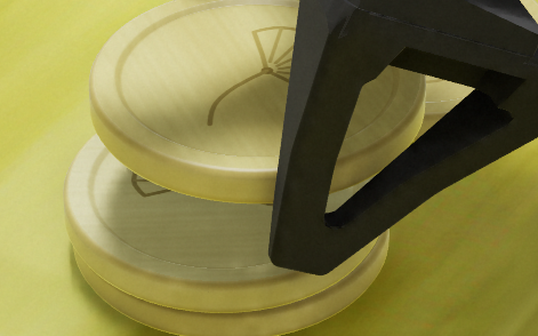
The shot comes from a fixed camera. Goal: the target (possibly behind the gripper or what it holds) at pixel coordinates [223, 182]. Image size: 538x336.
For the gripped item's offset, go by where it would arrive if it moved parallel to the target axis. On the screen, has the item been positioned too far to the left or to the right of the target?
It has been positioned too far to the right.

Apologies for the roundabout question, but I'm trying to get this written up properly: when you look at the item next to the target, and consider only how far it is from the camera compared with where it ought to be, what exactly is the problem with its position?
It's too close to the camera

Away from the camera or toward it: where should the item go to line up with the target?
Away from it

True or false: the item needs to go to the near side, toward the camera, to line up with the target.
False
